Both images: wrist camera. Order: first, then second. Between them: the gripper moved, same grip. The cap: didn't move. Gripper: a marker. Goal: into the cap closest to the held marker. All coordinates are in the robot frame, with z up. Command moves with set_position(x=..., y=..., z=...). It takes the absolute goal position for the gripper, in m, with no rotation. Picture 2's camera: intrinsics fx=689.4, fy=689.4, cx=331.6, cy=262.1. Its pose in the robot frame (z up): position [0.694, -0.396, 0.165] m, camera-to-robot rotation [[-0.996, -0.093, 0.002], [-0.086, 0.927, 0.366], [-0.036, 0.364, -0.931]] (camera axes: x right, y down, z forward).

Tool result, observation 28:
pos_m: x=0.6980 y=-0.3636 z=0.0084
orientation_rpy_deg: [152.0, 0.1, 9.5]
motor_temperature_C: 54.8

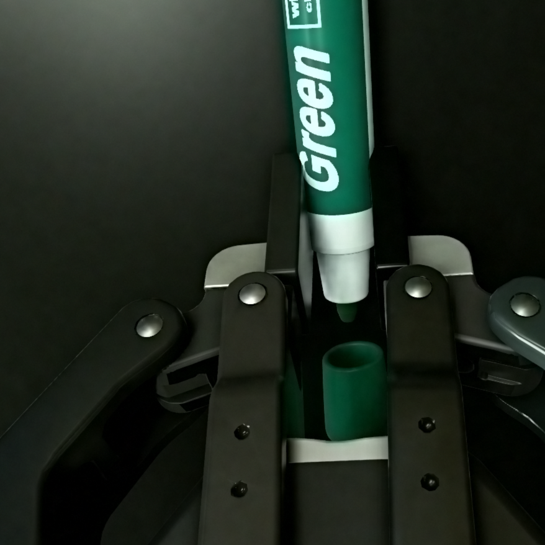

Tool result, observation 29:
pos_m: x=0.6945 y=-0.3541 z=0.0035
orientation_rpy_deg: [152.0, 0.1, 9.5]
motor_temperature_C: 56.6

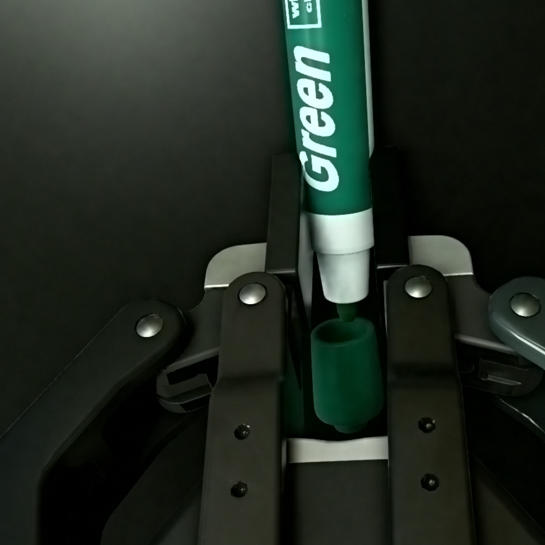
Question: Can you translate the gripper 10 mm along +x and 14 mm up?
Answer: set_position(x=0.7045, y=-0.3541, z=0.0175)
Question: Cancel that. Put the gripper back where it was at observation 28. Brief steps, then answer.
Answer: Now at x=0.6945 y=-0.3541 z=0.0035
Move by x=0.0035 y=-0.0095 z=0.0049
x: 0.6945 + 0.0035 = 0.6980
y: -0.3541 - 0.0095 = -0.3636
z: 0.0035 + 0.0049 = 0.0084
Answer: set_position(x=0.6980, y=-0.3636, z=0.0084)
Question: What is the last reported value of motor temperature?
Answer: 56.6 C
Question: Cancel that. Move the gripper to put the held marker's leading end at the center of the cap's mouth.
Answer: set_position(x=0.6958, y=-0.3521, z=0.0053)
